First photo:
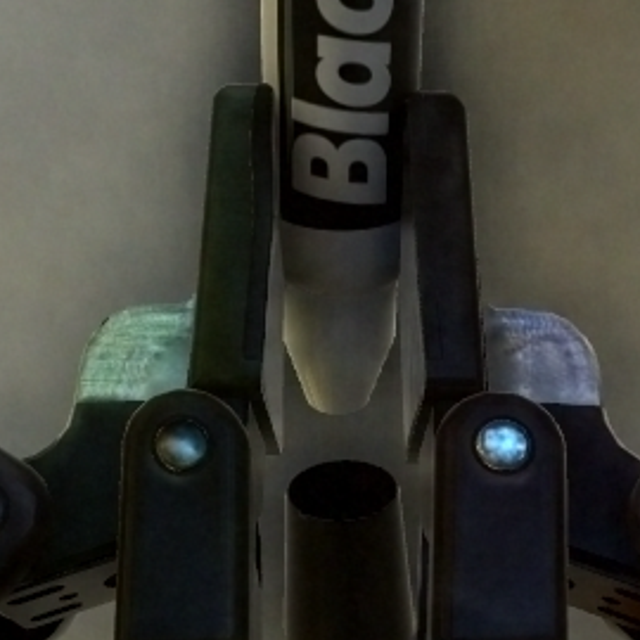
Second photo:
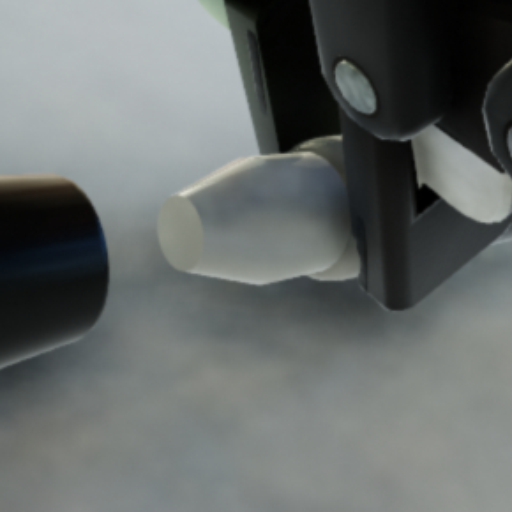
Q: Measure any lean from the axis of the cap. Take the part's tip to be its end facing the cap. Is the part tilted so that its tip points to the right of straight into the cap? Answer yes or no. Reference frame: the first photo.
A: no
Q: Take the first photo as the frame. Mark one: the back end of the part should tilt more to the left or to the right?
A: left
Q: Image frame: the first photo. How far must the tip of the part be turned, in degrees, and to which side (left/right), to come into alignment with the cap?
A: 3 degrees, right
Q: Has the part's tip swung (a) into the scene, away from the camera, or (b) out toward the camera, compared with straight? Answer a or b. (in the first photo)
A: a
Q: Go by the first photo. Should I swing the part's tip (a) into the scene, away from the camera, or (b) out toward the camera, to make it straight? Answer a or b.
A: b
